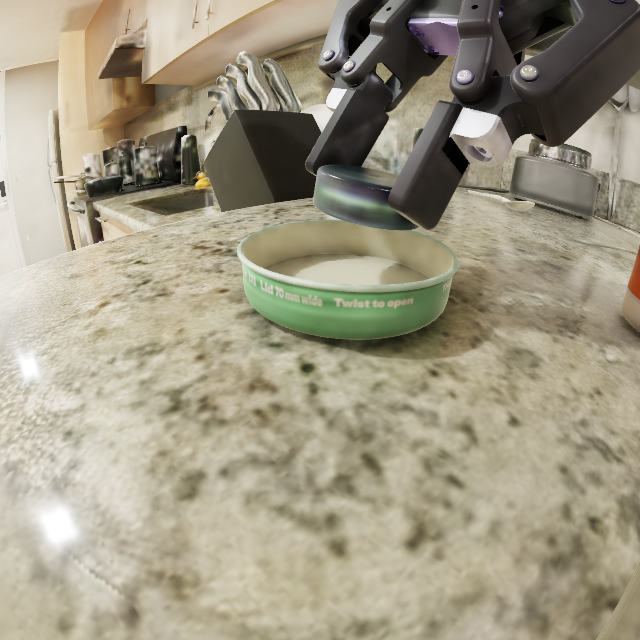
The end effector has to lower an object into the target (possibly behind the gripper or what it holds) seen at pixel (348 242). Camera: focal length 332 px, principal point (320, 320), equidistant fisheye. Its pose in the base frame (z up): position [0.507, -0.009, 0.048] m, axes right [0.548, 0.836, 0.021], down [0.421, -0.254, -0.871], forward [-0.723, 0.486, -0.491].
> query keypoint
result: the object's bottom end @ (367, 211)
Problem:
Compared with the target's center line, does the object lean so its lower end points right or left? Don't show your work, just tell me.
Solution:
left

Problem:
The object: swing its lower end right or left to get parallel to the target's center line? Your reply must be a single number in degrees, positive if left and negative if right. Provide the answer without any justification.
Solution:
-7

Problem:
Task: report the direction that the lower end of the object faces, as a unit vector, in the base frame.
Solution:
[-0.14, -0.05, -0.99]

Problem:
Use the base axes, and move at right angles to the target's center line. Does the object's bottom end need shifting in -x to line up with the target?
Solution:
no

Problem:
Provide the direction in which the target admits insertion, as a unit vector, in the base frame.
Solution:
[0.00, 0.00, -1.00]

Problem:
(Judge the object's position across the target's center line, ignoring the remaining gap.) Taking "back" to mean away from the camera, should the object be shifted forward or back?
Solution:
forward

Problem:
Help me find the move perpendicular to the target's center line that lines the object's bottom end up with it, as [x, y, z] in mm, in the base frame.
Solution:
[7.0, -13.6, 0.0]

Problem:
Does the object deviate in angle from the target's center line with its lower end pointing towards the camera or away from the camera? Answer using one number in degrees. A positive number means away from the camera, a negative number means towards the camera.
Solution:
4

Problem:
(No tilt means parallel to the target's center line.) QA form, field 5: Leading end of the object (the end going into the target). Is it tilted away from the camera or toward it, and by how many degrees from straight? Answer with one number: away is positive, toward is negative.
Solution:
4°
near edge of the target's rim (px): (342, 283)
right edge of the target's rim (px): (451, 252)
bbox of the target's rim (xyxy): [242, 220, 454, 283]
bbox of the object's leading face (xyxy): [312, 196, 421, 231]
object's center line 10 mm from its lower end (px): (372, 185)
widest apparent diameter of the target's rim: 213 px
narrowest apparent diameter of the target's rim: 62 px
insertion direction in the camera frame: [-0.02, 0.87, 0.49]
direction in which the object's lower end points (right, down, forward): [-0.14, 0.81, 0.56]
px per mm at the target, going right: 3.0
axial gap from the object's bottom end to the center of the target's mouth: 9 mm
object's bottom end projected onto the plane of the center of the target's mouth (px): (366, 233)
